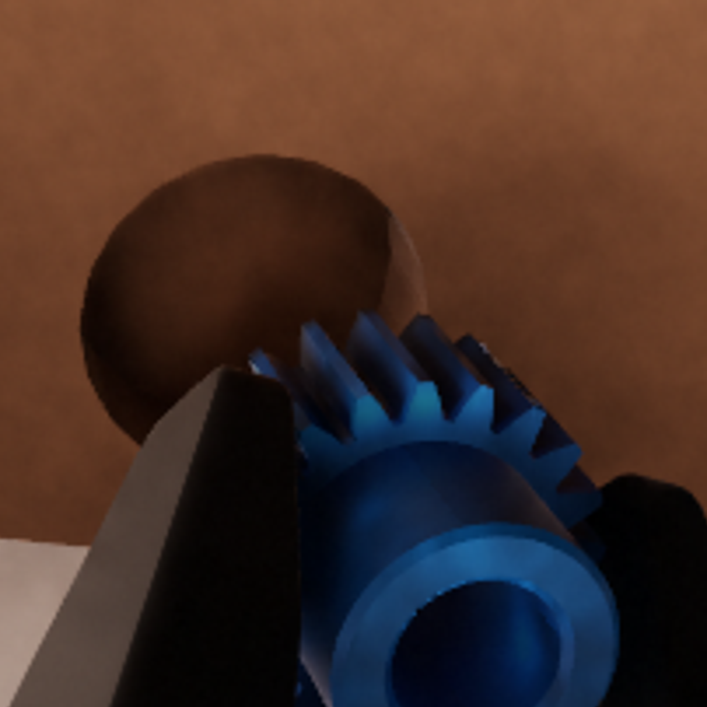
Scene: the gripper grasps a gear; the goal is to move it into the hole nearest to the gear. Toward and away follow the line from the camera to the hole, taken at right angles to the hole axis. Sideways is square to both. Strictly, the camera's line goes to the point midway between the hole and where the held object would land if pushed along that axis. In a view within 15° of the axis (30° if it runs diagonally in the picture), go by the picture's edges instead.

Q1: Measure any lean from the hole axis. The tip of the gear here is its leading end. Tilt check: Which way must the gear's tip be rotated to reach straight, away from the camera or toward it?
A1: The tip must be rotated 3° away from the camera.
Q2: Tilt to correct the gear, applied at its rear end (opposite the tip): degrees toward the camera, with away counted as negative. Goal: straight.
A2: 3°
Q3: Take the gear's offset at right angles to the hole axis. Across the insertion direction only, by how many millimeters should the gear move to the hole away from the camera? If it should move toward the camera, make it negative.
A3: +2.1 mm
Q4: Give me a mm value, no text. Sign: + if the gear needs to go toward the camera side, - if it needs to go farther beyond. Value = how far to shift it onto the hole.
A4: -2.1
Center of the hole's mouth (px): (255, 321)
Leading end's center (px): (357, 486)
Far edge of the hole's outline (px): (319, 465)
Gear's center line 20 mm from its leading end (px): (476, 659)
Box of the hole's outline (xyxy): [80, 154, 427, 480]
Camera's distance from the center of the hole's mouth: 17.5 cm
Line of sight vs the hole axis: 24°
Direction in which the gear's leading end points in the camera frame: [-0.24, -0.31, 0.92]
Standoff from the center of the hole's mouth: 31.8 mm
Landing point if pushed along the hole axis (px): (266, 286)
